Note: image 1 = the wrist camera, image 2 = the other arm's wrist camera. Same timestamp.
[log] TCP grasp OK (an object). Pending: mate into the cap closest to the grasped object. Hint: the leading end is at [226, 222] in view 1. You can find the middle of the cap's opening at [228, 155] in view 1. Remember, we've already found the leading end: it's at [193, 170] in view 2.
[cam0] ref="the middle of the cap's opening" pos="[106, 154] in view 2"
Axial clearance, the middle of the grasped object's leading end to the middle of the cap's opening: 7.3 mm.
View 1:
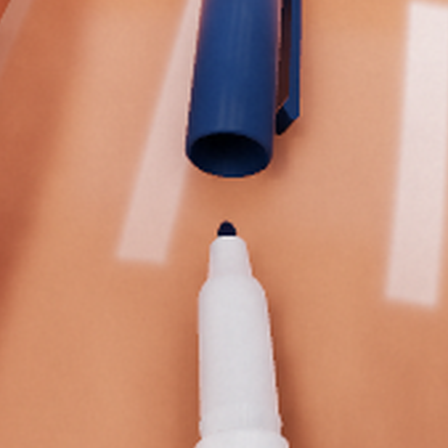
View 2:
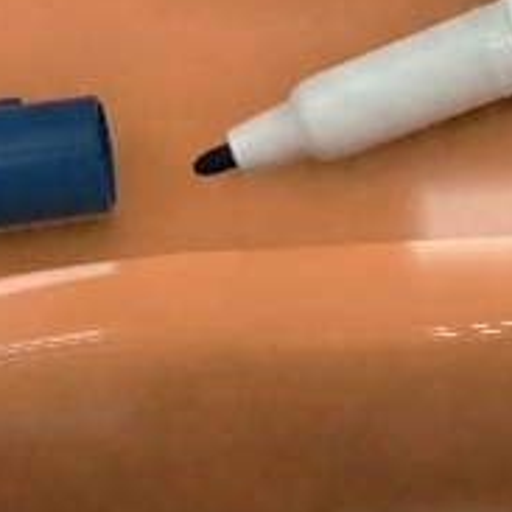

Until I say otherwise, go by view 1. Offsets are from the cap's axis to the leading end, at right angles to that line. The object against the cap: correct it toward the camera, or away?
toward the camera

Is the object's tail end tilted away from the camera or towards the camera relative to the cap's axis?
towards

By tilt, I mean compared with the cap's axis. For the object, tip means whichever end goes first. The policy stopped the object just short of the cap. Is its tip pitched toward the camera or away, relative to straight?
Its tip is pitched away from the camera.
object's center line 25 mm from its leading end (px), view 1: [237, 387]
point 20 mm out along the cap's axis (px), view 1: [215, 295]
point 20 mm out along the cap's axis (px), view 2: [325, 125]
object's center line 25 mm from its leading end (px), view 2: [442, 71]
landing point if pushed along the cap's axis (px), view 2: [114, 180]
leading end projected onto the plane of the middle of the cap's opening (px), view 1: [230, 176]
